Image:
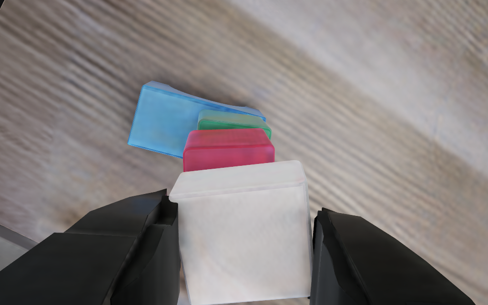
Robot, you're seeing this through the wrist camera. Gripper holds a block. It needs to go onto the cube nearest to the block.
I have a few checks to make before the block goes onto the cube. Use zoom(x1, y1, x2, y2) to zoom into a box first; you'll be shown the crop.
zoom(100, 25, 380, 305)
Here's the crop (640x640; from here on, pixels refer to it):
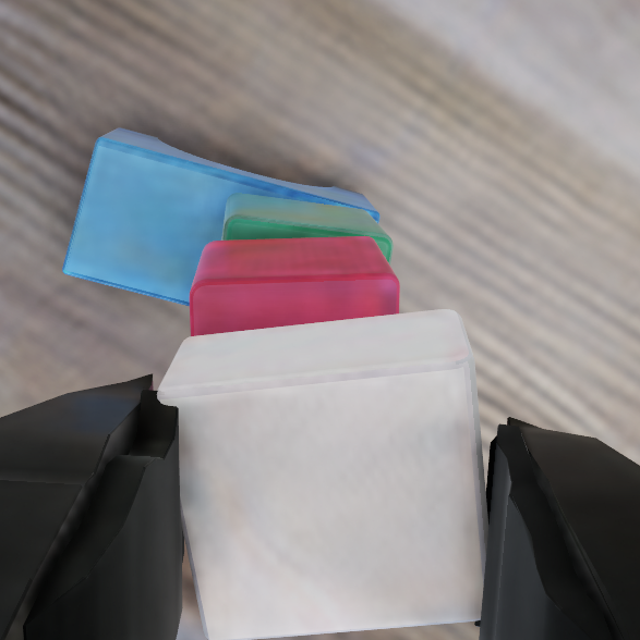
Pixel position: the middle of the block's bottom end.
(335, 439)
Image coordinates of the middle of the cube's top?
(296, 381)
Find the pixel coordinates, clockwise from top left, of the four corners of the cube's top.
(187, 279), (401, 275), (397, 475), (195, 483)
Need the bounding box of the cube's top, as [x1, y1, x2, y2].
[187, 275, 401, 483]
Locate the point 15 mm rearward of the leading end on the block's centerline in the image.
(330, 511)
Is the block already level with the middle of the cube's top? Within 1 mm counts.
no
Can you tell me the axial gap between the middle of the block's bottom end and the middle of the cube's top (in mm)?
26 mm
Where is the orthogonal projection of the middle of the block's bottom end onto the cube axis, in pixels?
(308, 457)
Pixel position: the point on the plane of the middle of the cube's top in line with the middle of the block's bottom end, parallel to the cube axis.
(317, 366)
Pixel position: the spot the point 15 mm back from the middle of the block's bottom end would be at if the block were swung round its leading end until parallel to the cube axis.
(349, 501)
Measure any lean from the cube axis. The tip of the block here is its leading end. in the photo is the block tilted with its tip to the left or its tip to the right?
right
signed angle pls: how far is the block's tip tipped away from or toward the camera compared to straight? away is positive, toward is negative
-3°
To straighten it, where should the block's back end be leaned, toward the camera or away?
It should be leaned toward the camera.
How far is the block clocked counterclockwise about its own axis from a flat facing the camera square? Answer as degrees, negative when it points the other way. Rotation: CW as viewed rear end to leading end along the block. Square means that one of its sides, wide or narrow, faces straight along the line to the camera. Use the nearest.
11
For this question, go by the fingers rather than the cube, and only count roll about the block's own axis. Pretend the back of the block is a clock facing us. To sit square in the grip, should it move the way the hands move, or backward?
It should move the way the hands move, 10°.
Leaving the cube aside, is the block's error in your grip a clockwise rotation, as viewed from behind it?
No
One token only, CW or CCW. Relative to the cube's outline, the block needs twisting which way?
CW
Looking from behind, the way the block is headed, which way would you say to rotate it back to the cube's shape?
Clockwise.
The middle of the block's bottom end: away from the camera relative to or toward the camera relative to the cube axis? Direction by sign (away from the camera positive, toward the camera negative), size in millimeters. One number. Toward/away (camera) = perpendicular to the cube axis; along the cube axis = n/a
-2
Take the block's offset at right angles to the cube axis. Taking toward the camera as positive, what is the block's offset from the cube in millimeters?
2 mm
